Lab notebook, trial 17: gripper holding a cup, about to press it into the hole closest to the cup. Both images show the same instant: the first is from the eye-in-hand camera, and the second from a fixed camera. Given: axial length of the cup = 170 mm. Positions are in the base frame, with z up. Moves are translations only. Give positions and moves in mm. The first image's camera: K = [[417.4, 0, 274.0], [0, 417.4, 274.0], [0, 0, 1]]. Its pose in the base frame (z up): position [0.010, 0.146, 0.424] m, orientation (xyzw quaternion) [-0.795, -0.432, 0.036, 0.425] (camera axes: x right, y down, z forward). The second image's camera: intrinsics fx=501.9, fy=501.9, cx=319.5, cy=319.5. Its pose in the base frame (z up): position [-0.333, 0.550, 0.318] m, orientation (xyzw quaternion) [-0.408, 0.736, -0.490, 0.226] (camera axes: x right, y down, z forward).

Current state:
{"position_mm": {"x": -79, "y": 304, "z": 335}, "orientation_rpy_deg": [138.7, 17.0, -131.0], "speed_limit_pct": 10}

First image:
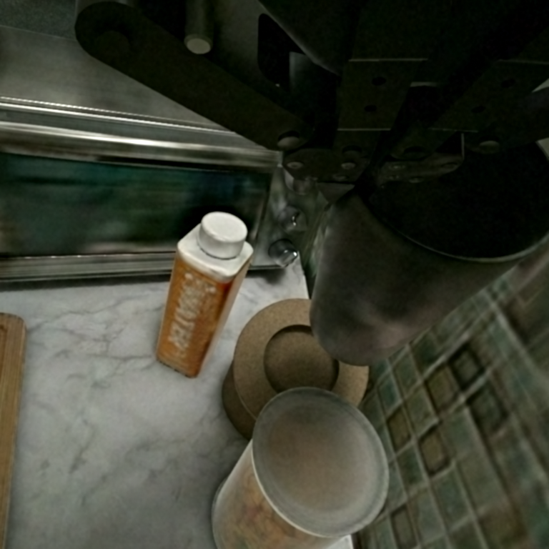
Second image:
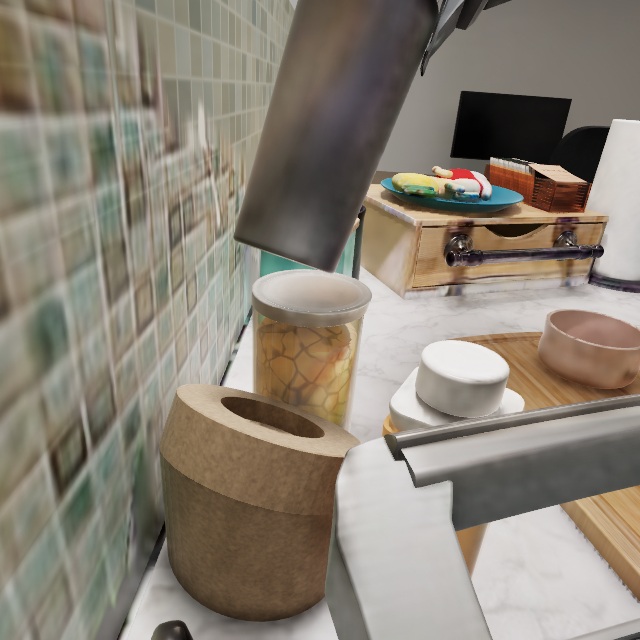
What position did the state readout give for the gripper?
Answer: {"x": -79, "y": 304, "z": 335}
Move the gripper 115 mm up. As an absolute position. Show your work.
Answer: Now at {"x": -79, "y": 304, "z": 335}
Move by {"x": 0, "y": 0, "z": 115}
x: -79 + 0 = -79
y: 304 + 0 = 304
z: 335 + 115 = 450
So: {"x": -79, "y": 304, "z": 450}
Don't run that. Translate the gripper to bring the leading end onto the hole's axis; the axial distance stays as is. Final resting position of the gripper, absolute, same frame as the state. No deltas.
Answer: {"x": -85, "y": 277, "z": 323}
